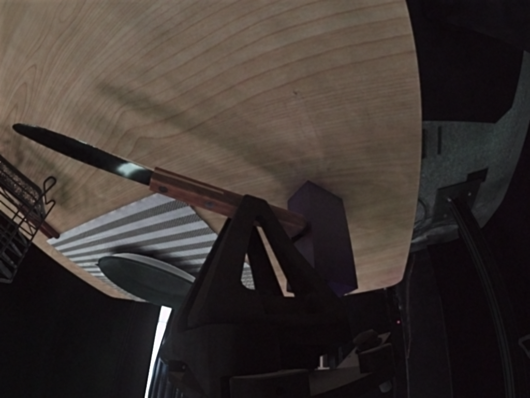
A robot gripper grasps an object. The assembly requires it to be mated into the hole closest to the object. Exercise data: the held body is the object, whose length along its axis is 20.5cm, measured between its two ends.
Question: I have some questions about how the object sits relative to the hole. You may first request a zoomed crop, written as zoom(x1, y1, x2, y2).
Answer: zoom(250, 180, 350, 280)
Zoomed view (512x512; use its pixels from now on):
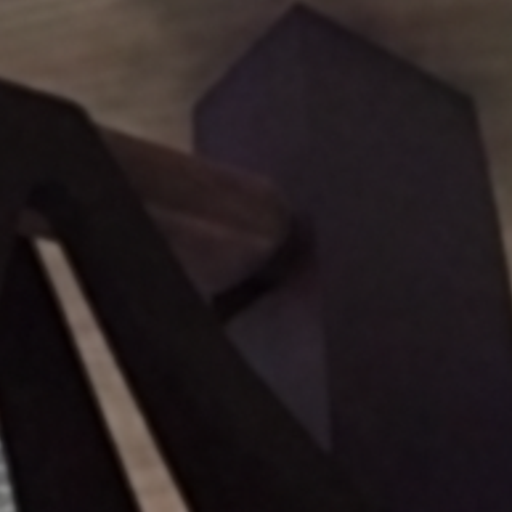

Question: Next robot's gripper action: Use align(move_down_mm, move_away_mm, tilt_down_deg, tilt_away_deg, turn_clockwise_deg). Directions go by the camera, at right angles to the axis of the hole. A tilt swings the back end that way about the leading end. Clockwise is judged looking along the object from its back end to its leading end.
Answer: align(4.1, 3.4, -5, 4, 0)

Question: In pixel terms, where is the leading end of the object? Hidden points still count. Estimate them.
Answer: [262, 243]

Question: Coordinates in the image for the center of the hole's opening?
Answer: [248, 271]

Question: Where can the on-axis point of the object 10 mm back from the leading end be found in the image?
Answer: [199, 223]

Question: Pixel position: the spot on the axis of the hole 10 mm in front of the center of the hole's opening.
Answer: [187, 245]

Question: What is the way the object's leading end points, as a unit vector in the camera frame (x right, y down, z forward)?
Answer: [0.87, 0.31, 0.39]

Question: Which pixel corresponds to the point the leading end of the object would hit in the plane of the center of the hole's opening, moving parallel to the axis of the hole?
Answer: [272, 247]

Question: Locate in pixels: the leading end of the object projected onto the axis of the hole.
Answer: [238, 266]

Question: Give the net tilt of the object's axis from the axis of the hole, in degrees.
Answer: 6
